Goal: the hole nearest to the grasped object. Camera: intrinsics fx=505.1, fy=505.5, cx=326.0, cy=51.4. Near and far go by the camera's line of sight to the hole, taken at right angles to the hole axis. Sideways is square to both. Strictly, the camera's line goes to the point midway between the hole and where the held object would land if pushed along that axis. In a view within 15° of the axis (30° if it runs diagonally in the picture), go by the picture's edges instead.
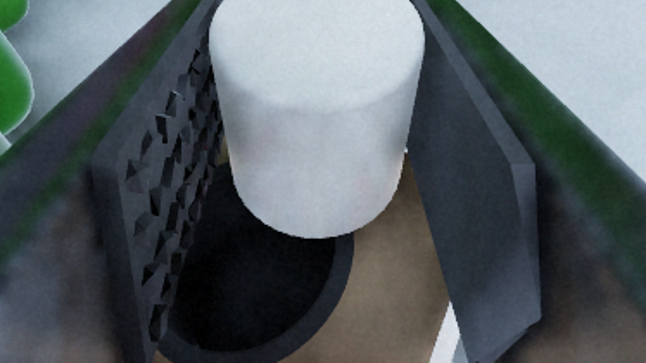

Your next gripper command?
Tilt the grasped object's back end 9° to the left and 6° away from the viewer, pivoting on its leading end. Shift the grasped object 17.9 mm to the left and 6.8 mm toward the viewer. Then push it straight in.
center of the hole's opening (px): (243, 248)
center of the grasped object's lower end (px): (316, 161)
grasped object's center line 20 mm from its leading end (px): (316, 89)
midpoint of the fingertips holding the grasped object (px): (316, 56)
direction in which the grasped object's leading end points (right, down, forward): [-0.01, 0.72, 0.70]
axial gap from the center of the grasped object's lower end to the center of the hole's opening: 4.0 mm
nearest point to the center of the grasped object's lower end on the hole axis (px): (236, 236)
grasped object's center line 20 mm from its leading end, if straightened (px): (293, 88)
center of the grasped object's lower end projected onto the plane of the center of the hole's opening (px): (320, 173)
